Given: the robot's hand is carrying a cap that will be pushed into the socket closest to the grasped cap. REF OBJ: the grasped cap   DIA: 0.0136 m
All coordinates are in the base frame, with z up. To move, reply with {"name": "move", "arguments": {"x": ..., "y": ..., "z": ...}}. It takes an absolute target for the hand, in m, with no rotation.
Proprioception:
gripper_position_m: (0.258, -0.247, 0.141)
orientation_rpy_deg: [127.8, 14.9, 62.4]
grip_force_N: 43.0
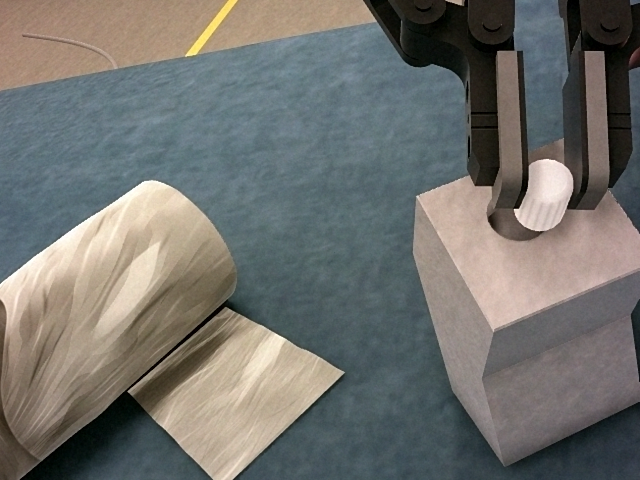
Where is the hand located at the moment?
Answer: (0.258, -0.247, 0.141)
